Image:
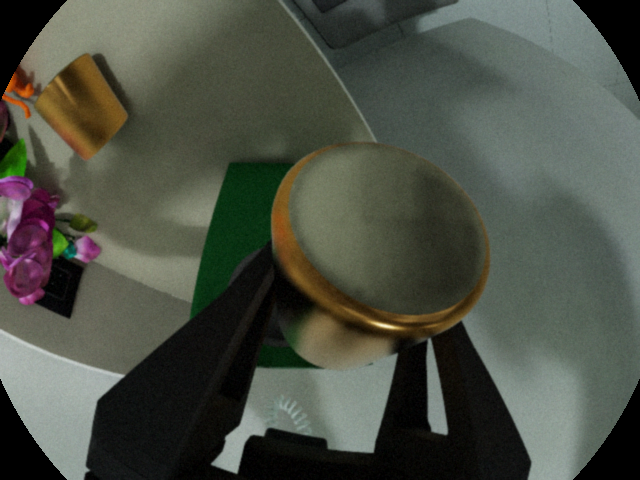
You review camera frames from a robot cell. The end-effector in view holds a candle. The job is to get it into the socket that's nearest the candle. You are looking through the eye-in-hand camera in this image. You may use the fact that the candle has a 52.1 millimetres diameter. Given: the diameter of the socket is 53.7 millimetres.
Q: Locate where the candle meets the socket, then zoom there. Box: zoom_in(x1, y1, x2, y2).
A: zoom_in(140, 120, 470, 450)
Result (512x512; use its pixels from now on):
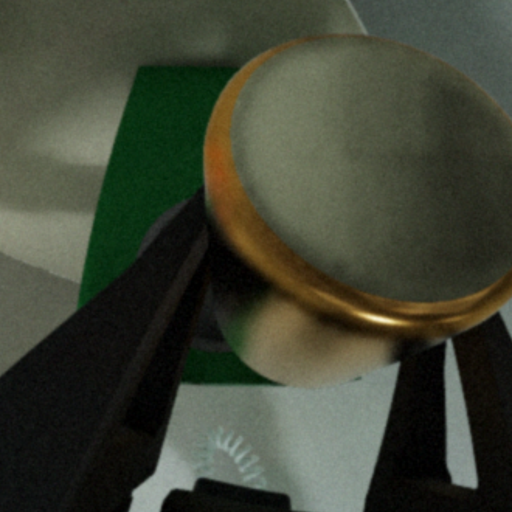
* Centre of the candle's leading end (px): (311, 290)
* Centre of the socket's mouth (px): (219, 266)
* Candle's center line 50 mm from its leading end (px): (370, 191)
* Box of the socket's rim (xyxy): [145, 201, 294, 341]
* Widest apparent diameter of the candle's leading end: 192 px
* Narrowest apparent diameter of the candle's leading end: 180 px
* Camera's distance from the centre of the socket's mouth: 13.4 cm
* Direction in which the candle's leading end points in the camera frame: [-0.10, 0.54, 0.84]
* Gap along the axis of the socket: 31.1 mm
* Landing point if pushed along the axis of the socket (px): (293, 317)
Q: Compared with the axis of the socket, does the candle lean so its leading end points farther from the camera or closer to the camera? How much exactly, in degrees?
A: Farther, 1 degree
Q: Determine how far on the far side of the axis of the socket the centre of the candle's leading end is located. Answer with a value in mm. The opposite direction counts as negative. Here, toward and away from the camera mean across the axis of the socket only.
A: -13.1
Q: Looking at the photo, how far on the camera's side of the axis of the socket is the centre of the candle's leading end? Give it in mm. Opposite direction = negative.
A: 13.1
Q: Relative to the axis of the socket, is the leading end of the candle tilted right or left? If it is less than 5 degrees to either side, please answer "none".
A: none
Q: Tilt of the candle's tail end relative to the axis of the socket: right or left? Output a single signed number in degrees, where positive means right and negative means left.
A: -1
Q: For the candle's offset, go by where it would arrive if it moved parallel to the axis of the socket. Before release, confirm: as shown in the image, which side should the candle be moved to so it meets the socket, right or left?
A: Left
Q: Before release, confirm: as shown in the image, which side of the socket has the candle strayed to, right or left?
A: Right
